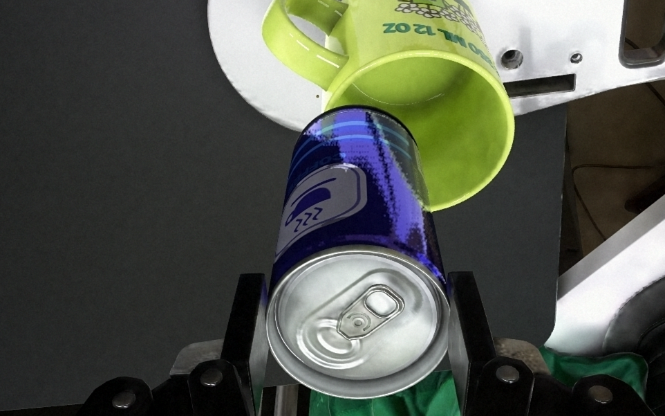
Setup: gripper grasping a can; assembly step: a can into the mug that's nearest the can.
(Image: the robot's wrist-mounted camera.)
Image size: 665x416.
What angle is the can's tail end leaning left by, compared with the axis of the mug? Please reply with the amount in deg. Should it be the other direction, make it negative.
-1

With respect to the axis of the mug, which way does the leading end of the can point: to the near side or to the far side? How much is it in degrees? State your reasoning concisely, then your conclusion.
If it were straight, the can would be seen about 35° from end-on
It's seen about 26° from end-on
Its tail end leans 35 - 26 = 9° to the near side, so its leading end points to the far side
Final answer: far side, 9 degrees

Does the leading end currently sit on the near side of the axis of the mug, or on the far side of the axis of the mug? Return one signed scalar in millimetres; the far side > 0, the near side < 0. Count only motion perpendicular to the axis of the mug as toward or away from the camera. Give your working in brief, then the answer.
Leading end at [355, 164], mug at [416, 139]
Gap along the axis ≈ 28.2 mm
Pushed straight in, it lands at [354, 126]
Its miss has a component of 18.5 px to the near side
Scale that way ≈ 1.92 px/mm
Offset = 18.5 / 1.92 = 9.6 mm
Final answer: -9.6

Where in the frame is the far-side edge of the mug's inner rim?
[420, 209]

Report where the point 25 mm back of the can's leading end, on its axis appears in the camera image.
[356, 193]

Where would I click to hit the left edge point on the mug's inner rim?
[326, 148]

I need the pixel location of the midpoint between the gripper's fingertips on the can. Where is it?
[357, 292]

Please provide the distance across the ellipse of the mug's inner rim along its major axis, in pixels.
183 px

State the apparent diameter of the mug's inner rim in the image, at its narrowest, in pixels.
150 px

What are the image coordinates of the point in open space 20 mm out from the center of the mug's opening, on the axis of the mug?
[420, 165]

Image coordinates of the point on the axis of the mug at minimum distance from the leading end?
[422, 177]

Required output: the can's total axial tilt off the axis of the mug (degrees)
10 degrees
